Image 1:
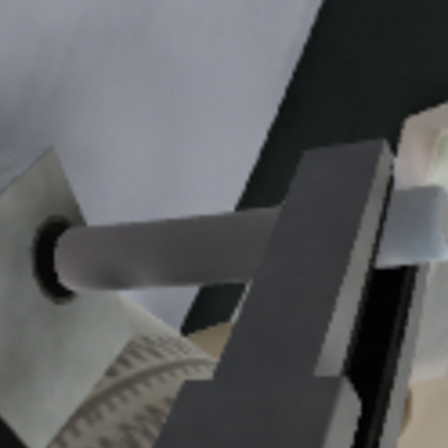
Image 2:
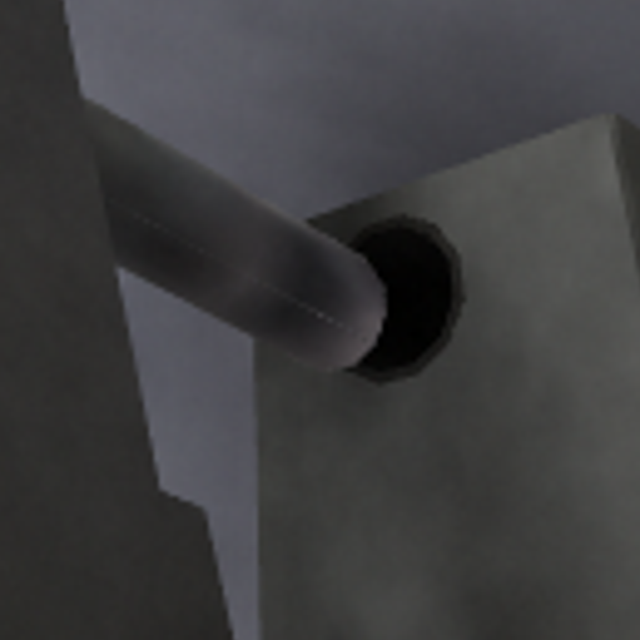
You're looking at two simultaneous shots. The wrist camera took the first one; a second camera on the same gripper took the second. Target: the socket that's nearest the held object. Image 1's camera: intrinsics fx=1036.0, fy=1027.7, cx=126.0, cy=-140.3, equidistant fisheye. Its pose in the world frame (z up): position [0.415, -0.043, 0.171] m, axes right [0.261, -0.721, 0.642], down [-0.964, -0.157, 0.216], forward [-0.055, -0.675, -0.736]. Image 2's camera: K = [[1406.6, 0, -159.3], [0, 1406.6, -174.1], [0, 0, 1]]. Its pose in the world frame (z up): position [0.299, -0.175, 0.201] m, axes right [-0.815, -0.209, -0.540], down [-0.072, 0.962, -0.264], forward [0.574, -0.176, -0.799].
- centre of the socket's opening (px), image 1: x=59, y=259
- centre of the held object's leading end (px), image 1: x=70, y=260
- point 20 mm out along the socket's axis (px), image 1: x=152, y=252
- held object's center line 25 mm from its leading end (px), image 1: x=195, y=250
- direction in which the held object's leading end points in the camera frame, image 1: [-0.84, 0.26, 0.47]
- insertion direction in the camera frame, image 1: [-0.83, 0.27, 0.49]
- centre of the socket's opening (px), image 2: x=390, y=296
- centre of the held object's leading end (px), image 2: x=341, y=314
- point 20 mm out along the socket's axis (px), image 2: x=245, y=220
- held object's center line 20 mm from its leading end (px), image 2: x=194, y=233
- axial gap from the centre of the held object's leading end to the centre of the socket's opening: 5.3 mm
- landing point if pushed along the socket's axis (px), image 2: x=379, y=334
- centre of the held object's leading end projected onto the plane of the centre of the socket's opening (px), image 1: x=47, y=261

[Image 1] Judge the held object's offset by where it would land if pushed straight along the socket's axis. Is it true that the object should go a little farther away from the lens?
Yes

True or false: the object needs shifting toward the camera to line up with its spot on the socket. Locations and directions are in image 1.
False

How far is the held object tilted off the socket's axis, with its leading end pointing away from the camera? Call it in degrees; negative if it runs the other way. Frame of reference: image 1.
-1

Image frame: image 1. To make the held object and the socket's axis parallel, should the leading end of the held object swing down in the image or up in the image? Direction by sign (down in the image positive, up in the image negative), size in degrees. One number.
0

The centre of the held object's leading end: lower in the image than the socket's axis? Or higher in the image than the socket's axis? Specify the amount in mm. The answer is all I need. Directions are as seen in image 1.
0.2 mm lower

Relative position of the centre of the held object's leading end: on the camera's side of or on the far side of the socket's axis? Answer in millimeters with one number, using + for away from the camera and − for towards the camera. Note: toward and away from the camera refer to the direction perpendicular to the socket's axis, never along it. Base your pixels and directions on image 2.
-0.6
